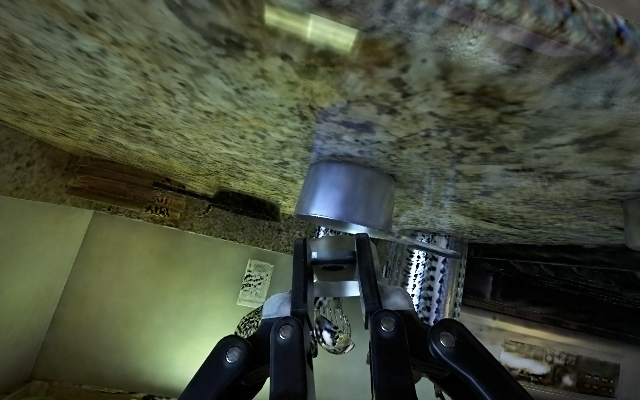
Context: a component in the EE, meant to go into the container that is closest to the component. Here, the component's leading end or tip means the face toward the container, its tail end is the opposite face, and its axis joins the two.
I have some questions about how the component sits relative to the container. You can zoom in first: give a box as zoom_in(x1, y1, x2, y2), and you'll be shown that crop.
zoom_in(240, 180, 410, 350)
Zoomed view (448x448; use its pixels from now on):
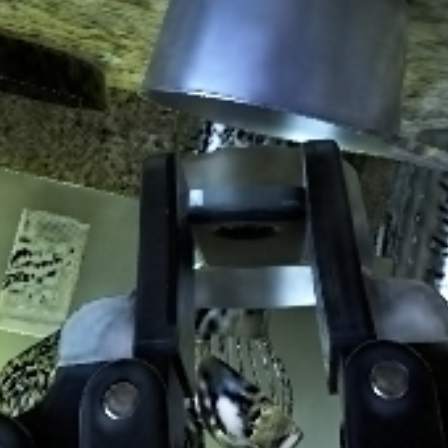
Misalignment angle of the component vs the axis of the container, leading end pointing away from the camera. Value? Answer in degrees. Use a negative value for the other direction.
17.5
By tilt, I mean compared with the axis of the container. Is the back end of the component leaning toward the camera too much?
Yes
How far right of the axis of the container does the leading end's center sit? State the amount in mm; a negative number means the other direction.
0.6
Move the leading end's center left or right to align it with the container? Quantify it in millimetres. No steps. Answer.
left, 0.6 mm
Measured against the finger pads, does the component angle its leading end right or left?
right
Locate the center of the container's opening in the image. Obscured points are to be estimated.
(265, 123)
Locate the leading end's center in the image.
(255, 178)
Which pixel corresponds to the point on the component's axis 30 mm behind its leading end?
(260, 274)
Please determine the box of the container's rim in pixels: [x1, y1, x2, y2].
[141, 90, 395, 153]
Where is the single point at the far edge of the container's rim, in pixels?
(263, 134)
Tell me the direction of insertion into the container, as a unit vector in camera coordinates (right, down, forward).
[0.22, -0.96, 0.18]
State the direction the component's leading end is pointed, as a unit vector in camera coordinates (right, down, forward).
[-0.02, -0.88, 0.48]
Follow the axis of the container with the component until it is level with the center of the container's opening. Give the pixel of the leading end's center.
(267, 123)
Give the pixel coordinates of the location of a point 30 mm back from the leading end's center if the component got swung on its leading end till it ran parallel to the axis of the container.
(235, 273)
